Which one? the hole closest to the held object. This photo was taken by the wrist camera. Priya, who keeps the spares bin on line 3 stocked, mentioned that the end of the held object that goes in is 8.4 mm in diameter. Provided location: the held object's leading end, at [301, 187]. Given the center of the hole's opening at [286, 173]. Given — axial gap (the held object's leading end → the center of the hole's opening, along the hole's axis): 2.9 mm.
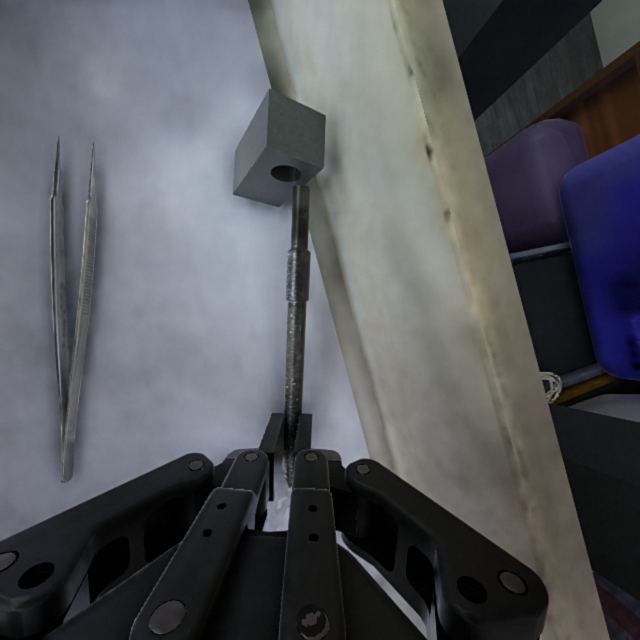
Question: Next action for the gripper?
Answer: Tilt the held object's tail end 8 degrees closer to the camera, pivoting on its leading end. Shift the held object 7.4 mm left and 5.9 mm closer to the camera. Then push it straight in.
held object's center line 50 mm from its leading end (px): [297, 293]
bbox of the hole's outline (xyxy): [270, 165, 301, 181]
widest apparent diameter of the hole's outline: 31 px
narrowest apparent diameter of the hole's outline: 16 px
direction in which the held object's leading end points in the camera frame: [0.05, -1.00, -0.08]
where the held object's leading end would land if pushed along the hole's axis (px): [301, 182]
